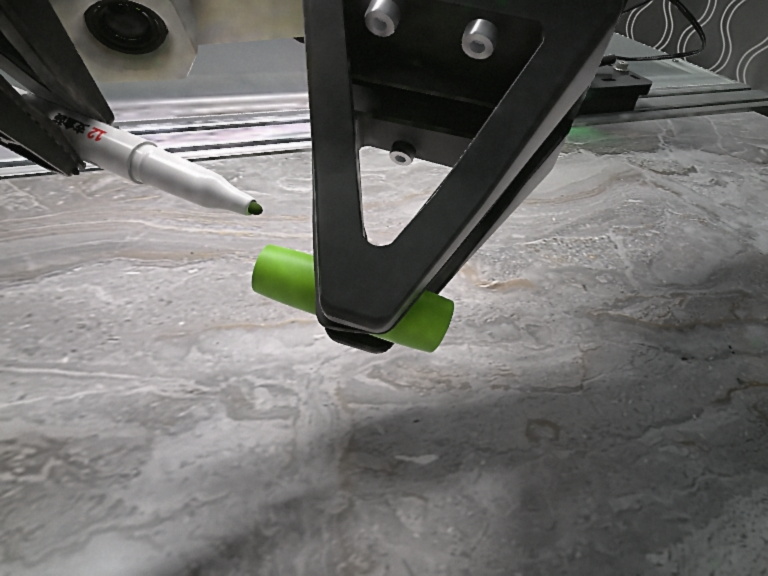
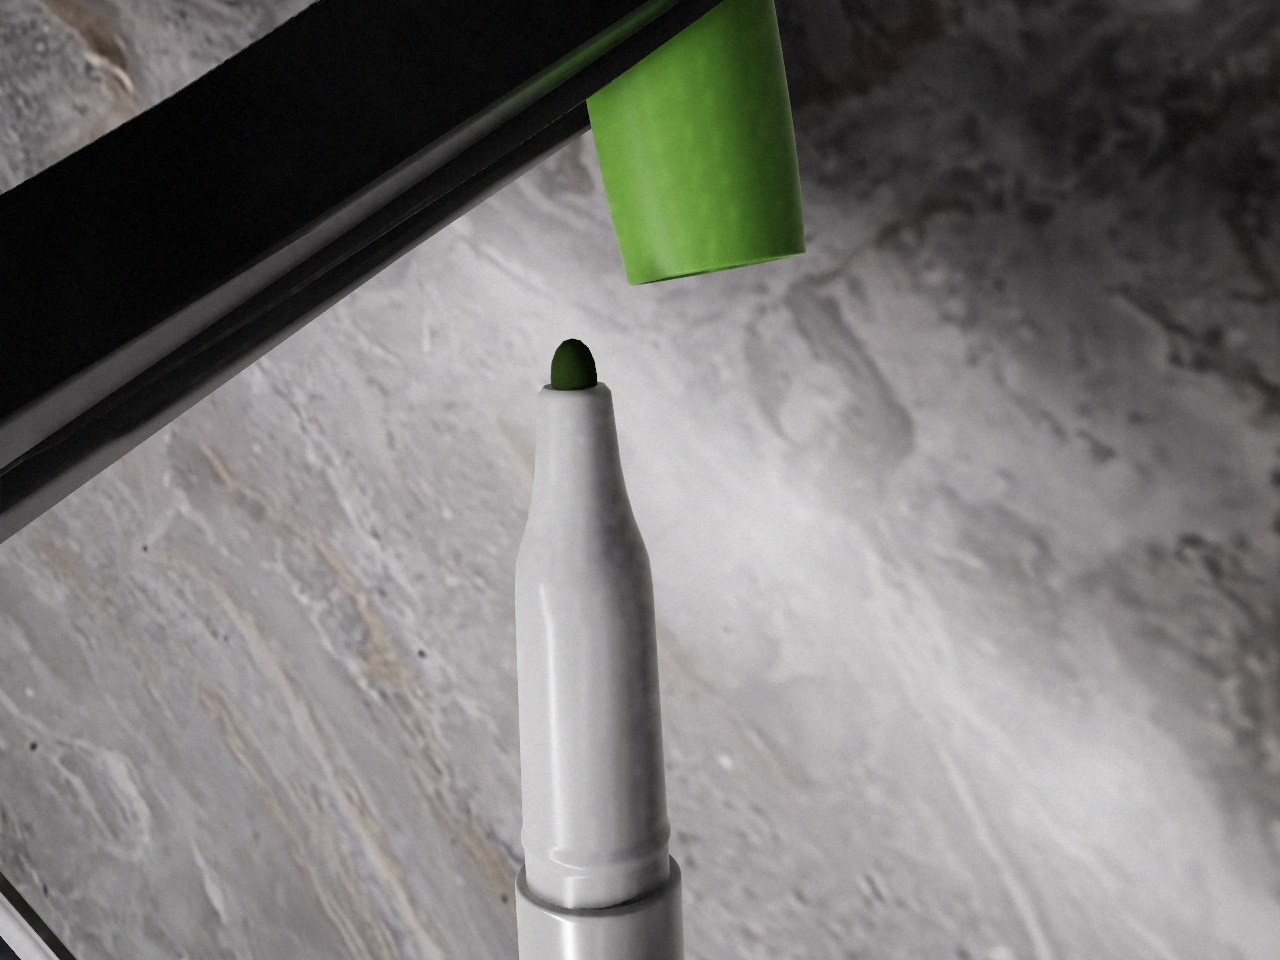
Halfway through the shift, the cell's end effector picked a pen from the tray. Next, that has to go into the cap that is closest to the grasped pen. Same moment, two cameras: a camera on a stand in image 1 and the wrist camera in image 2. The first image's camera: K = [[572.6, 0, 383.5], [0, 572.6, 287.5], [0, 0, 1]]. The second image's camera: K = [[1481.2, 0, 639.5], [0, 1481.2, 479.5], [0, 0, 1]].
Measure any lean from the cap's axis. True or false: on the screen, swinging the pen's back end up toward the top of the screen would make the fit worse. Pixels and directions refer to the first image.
True
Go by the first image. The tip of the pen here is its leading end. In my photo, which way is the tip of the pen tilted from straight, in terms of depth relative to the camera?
Toward the camera
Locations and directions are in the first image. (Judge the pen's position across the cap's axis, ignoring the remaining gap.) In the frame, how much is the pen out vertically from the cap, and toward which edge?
11 mm, toward the top edge
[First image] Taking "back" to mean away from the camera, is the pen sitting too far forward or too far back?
too far forward
